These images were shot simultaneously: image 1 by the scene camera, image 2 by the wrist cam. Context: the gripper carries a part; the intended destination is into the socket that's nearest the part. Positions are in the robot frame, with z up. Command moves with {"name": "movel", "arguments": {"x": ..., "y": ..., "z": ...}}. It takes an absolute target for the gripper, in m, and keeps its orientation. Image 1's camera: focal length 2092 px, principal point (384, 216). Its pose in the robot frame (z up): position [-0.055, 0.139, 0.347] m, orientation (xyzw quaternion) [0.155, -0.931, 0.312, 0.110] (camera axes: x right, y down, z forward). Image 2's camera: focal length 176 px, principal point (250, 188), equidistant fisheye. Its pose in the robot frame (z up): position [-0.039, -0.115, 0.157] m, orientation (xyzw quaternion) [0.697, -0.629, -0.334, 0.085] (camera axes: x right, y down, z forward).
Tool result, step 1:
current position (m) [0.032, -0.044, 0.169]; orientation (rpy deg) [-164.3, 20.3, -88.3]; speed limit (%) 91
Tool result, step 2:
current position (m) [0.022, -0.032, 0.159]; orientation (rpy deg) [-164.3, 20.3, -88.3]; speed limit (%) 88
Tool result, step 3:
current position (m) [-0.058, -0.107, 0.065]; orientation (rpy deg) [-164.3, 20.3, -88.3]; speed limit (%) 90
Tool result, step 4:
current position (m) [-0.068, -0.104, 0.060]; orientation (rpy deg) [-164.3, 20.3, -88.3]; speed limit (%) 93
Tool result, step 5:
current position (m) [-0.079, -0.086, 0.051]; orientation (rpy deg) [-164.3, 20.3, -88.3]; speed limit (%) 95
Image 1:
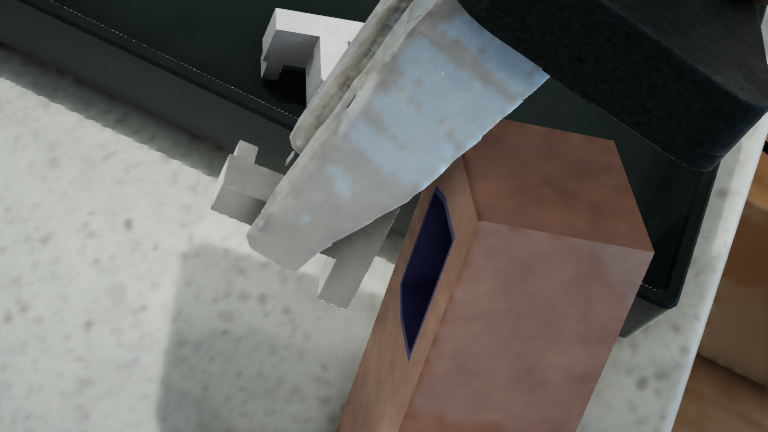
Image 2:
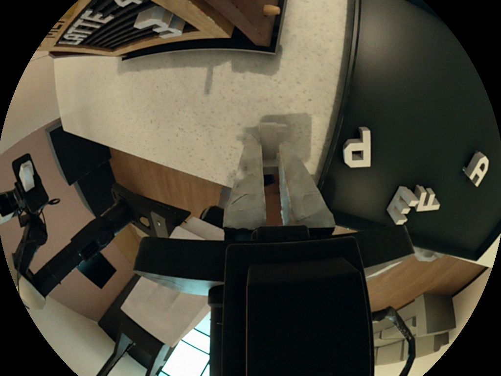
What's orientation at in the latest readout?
[-164.3, 20.3, -88.3]
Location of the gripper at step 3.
[-0.058, -0.107, 0.065]
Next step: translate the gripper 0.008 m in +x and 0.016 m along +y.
{"name": "movel", "arguments": {"x": -0.071, "y": -0.070, "z": 0.051}}
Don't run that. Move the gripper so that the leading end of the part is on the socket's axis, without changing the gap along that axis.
{"name": "movel", "arguments": {"x": -0.081, "y": -0.077, "z": 0.057}}
